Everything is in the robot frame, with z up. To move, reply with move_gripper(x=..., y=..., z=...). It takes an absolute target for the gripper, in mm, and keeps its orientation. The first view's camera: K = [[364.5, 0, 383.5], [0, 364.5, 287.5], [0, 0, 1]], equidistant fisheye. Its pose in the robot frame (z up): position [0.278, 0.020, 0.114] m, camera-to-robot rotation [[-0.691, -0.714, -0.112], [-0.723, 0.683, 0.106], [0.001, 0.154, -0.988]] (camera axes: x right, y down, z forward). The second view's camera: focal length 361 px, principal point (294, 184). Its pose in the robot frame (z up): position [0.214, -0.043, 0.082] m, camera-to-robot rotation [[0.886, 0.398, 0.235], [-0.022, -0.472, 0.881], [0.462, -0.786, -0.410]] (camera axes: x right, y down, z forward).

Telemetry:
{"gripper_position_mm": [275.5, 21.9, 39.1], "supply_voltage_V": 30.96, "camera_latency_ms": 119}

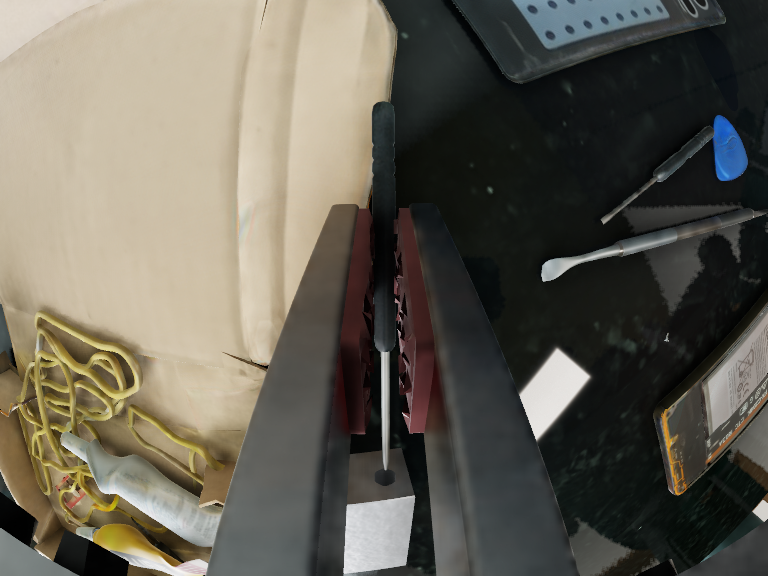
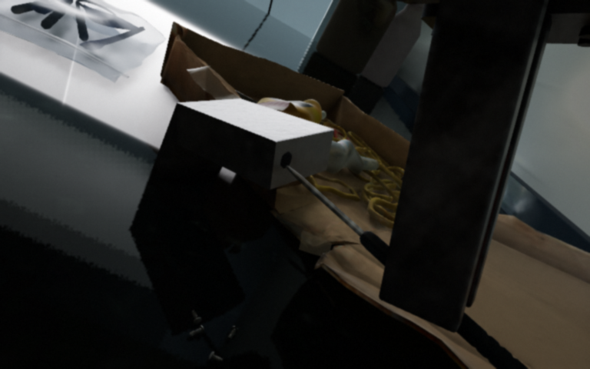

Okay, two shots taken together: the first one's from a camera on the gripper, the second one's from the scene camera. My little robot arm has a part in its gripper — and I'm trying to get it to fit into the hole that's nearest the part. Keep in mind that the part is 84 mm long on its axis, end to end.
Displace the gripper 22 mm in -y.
move_gripper(x=275.5, y=-0.1, z=39.1)
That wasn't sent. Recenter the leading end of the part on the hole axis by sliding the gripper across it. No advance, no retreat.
move_gripper(x=275.3, y=22.4, z=40.7)
